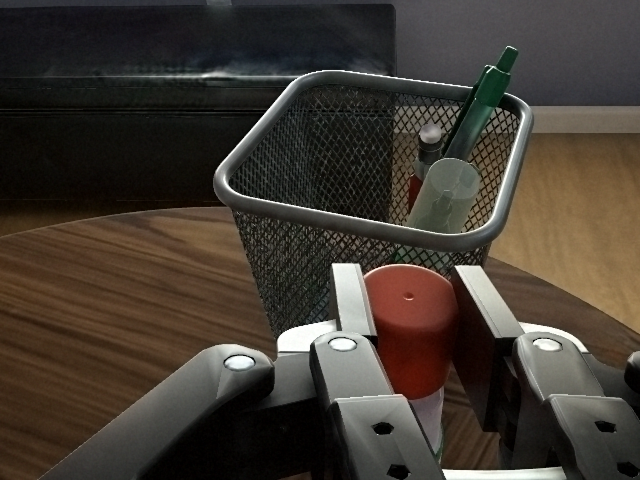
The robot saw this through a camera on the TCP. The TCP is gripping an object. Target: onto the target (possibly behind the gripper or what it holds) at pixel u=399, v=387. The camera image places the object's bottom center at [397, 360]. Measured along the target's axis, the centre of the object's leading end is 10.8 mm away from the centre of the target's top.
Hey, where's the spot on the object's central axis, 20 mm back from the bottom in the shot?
[407, 300]
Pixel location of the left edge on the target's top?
[354, 383]
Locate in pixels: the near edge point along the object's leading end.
[395, 400]
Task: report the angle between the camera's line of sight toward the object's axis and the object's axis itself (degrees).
44.4 degrees
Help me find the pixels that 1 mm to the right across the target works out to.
3.9
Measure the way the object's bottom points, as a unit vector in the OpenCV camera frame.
[-0.05, 0.80, 0.60]
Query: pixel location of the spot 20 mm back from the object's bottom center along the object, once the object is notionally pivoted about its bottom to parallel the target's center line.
[400, 304]
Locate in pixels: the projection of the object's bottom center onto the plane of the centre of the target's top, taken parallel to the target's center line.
[395, 387]
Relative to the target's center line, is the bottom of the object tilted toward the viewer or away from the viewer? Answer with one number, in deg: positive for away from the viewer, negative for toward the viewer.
-3.9
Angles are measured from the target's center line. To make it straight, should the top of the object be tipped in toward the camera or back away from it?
It should be tipped 3.9 degrees in toward the camera.
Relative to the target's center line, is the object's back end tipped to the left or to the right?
Right
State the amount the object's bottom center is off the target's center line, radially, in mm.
0.8 mm
